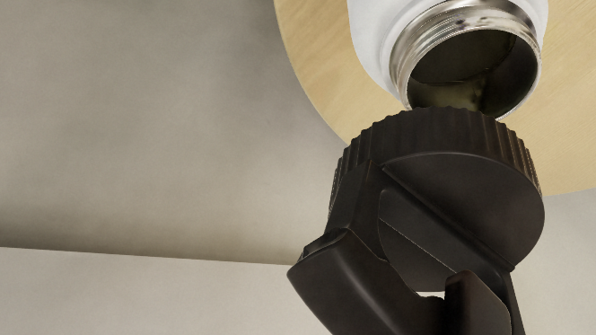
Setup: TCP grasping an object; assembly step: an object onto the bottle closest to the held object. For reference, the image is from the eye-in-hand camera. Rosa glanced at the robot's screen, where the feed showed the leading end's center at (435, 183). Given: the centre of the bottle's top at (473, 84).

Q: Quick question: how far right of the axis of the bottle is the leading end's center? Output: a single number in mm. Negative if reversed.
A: -24.4

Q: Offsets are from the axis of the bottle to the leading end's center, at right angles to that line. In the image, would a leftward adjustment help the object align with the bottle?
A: No

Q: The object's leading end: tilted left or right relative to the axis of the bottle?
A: right

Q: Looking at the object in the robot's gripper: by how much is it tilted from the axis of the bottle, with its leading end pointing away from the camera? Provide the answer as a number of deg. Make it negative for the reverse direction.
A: +12

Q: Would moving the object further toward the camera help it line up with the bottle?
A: Yes

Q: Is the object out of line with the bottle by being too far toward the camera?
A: No
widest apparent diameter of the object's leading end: 199 px
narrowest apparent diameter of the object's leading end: 140 px
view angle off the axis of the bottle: 47°
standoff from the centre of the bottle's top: 36.3 mm
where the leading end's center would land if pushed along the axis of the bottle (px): (417, 108)
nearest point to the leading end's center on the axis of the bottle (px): (500, 157)
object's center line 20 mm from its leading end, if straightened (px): (447, 235)
